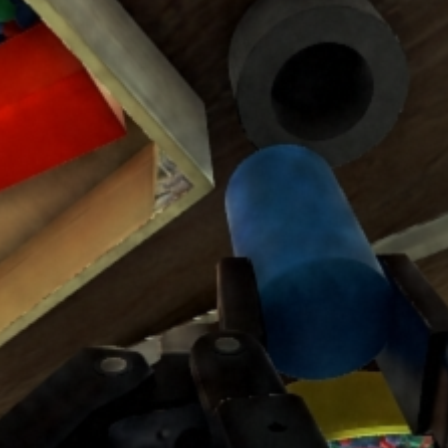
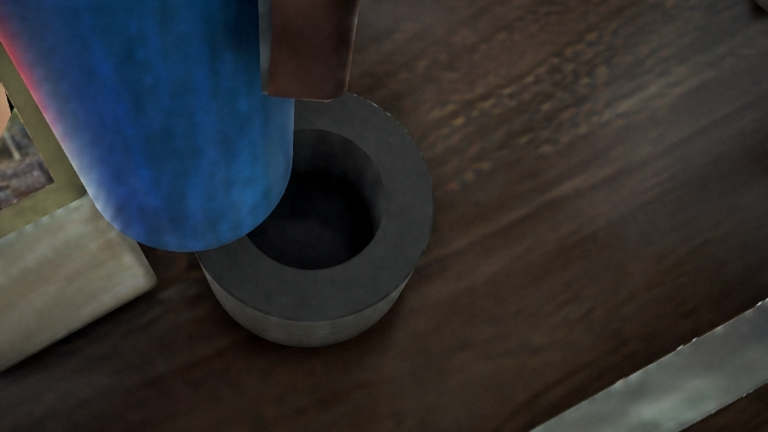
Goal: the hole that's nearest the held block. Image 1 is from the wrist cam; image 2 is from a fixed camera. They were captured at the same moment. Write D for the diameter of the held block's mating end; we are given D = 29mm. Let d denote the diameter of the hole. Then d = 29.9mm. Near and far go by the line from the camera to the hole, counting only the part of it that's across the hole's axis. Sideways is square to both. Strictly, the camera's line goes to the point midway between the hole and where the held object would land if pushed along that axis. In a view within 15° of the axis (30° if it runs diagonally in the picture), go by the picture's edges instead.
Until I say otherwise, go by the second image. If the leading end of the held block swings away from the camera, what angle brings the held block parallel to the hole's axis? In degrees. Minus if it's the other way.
+3.5
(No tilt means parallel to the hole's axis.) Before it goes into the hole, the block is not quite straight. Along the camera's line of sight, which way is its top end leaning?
Away from the camera
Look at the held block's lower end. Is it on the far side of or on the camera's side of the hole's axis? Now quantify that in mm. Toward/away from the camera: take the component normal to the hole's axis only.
Camera's side, 7 mm
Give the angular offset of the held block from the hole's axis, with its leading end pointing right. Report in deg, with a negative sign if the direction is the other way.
-1.4
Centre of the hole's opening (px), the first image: (321, 93)
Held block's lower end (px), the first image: (280, 196)
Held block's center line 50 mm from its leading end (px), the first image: (313, 296)
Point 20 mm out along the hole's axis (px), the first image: (334, 120)
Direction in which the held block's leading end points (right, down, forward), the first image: [0.03, -0.53, 0.85]
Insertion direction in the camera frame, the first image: [0.04, -0.58, 0.81]
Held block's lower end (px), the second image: (190, 157)
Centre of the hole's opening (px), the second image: (311, 197)
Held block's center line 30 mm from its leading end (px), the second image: (160, 33)
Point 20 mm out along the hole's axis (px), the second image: (313, 159)
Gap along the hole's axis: 42 mm
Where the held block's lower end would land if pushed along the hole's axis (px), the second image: (218, 239)
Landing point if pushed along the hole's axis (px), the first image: (263, 131)
